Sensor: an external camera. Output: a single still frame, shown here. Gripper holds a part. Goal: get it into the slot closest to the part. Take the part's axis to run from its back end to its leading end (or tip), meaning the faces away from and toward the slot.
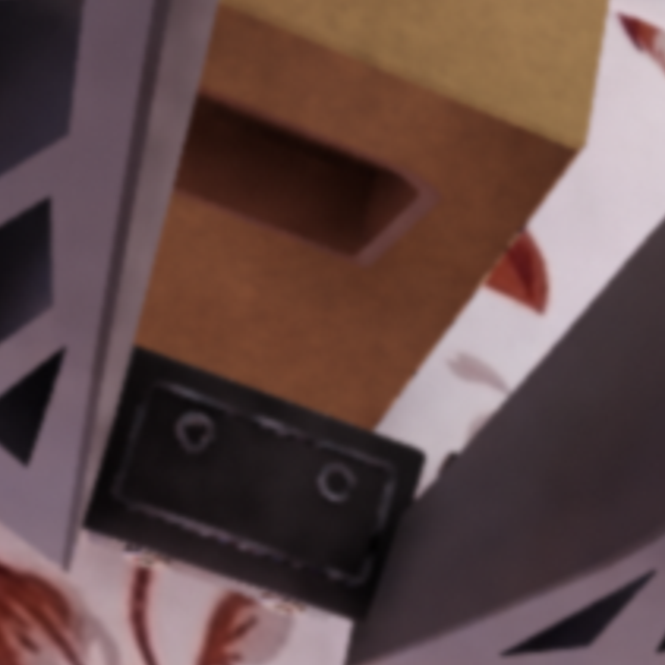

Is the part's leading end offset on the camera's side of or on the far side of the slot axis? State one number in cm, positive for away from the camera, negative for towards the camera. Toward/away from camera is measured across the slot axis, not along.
0.5

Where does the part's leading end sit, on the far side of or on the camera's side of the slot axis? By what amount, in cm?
Far side, 0.5 cm

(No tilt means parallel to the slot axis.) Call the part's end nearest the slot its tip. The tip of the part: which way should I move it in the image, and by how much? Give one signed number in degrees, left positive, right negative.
2°

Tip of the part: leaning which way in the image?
Right

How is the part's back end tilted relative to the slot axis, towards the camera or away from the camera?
Away

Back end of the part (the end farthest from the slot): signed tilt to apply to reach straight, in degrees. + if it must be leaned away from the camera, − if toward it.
-15°

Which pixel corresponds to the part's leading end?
[268, 412]

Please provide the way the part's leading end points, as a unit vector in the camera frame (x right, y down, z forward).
[0.28, -0.95, 0.15]

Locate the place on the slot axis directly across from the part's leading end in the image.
[204, 359]

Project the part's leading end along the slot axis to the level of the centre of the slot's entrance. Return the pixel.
[315, 227]
